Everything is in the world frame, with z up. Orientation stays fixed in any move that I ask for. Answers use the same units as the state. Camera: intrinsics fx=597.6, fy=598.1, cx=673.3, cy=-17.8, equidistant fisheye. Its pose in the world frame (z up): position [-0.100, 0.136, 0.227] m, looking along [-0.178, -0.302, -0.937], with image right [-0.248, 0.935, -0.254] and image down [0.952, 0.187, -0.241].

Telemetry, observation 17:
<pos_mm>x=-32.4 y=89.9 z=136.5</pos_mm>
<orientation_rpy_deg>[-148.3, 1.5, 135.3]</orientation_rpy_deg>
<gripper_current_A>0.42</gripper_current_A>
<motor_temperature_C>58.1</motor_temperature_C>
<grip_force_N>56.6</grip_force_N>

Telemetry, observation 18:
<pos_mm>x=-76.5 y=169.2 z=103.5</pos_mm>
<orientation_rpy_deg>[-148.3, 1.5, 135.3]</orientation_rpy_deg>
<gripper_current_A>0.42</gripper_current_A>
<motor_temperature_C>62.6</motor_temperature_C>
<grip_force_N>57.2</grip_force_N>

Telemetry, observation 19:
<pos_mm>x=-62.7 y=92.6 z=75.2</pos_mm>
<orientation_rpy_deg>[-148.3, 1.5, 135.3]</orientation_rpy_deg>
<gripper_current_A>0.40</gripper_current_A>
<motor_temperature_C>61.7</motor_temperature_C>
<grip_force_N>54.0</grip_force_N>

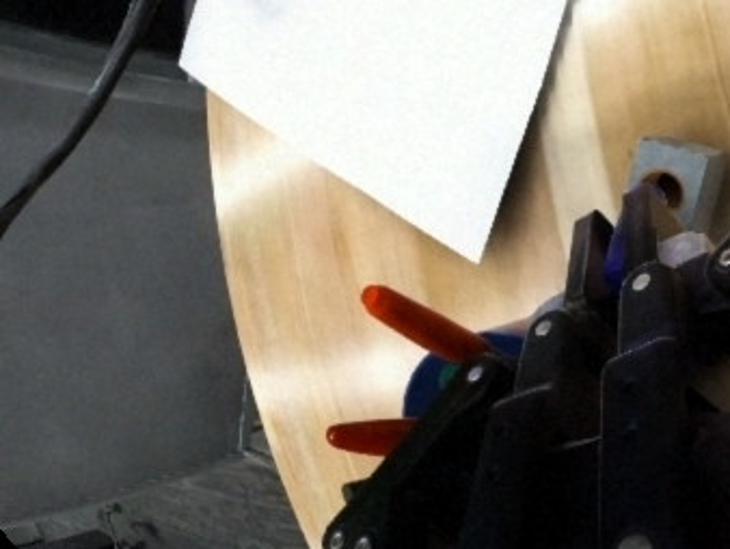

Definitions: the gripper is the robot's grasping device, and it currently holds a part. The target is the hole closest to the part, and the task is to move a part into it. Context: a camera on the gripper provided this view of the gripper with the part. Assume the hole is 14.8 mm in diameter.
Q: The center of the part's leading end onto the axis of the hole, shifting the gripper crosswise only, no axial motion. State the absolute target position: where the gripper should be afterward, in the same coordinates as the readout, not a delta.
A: x=-63.2 y=92.3 z=75.2
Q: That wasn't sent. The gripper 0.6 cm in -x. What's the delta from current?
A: x=-6.0 y=0.0 z=0.0
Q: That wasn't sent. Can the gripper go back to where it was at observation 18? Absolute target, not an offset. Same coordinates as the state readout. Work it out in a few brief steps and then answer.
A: Now at x=-62.7 y=92.6 z=75.2
Move by x=-13.8 y=76.6 z=28.3
x: -62.7 - 13.8 = -76.5
y: 92.6 + 76.6 = 169.2
z: 75.2 + 28.3 = 103.5
Final answer: x=-76.5 y=169.2 z=103.5
